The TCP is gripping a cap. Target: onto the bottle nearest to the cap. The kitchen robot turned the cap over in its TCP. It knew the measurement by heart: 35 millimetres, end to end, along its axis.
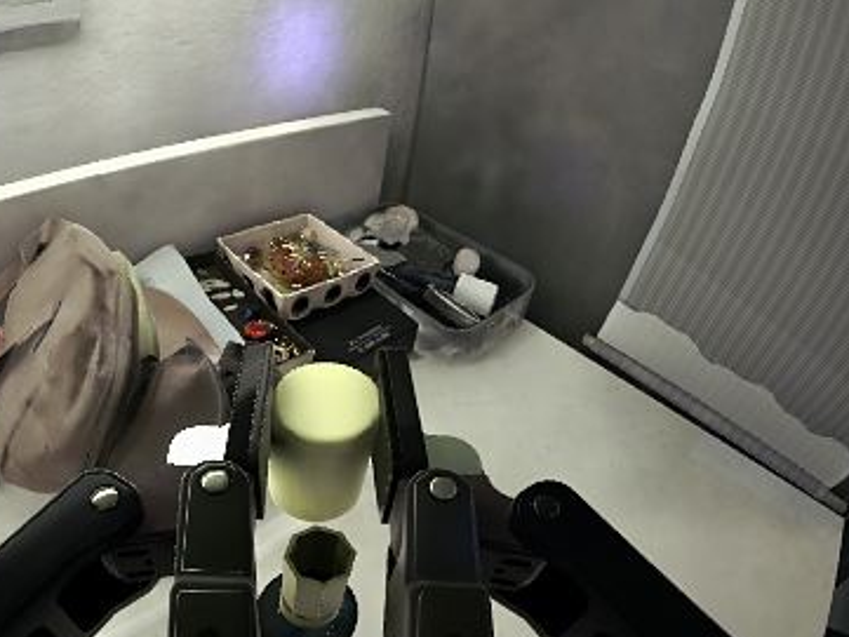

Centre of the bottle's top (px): [320, 555]
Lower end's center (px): [315, 485]
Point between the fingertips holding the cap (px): [324, 374]
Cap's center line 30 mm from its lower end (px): [322, 413]
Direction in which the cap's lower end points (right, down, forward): [-0.09, 0.88, 0.47]
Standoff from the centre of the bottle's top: 22 mm
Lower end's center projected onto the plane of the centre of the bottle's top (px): [310, 523]
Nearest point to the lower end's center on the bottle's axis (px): [326, 520]
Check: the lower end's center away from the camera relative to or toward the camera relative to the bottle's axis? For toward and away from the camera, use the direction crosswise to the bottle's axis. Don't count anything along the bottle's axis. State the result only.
Away
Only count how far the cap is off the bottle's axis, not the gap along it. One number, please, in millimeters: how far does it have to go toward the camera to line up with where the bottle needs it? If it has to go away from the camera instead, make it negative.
+11 mm
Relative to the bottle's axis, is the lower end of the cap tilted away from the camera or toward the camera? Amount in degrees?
Toward, 1 degree
